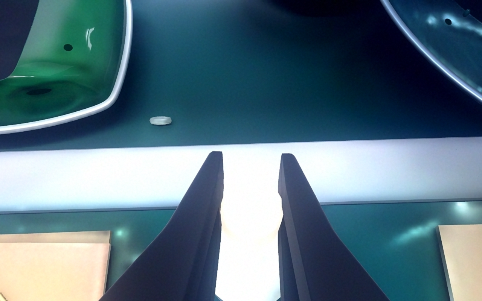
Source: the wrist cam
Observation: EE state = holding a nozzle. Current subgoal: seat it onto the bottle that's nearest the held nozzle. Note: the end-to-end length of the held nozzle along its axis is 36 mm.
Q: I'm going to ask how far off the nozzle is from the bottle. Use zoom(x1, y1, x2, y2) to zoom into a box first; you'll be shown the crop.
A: zoom(170, 111, 360, 301)
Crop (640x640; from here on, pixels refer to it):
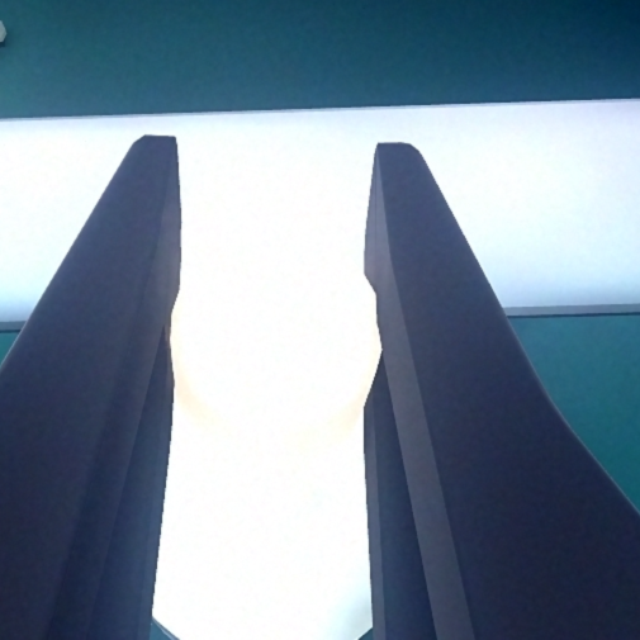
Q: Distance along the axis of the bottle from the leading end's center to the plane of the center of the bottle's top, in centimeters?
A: Unclear from nearly end-on: probably 2.7 to 4.4 cm. A look from the side would settle it.
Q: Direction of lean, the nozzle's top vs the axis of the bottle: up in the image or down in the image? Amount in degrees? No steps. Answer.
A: down, 3 degrees
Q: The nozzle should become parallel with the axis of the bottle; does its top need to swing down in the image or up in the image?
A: up
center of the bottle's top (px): [270, 438]
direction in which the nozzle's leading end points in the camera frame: [0.02, 0.40, 0.92]
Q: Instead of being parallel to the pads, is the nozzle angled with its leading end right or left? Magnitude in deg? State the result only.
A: right, 1 degree
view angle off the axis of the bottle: 13 degrees
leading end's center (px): [270, 379]
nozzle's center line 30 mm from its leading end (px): [270, 281]
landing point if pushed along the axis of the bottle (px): [271, 469]
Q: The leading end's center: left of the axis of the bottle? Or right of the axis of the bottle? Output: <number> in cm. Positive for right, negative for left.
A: 0.0
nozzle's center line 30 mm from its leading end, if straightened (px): [269, 262]
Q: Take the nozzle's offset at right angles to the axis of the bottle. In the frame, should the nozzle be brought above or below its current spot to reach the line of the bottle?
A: Above
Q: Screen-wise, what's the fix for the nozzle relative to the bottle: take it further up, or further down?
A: Take it further up on the screen.
